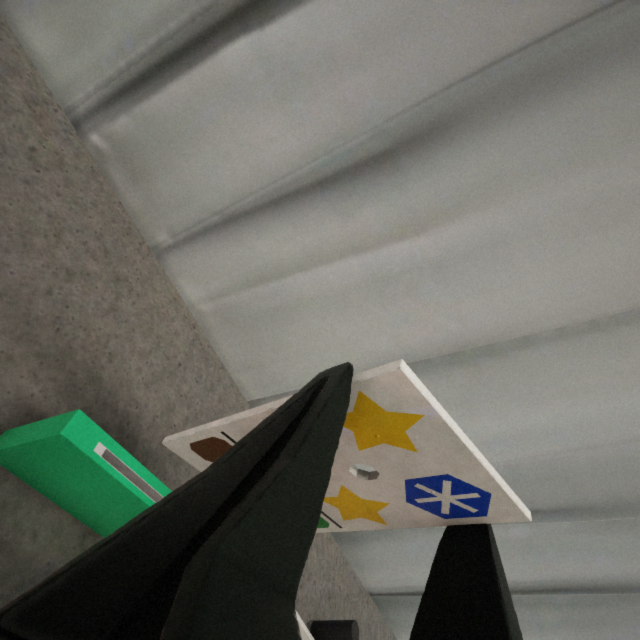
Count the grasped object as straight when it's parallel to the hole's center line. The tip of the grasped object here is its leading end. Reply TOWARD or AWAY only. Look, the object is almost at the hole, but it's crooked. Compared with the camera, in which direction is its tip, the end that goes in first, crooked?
AWAY
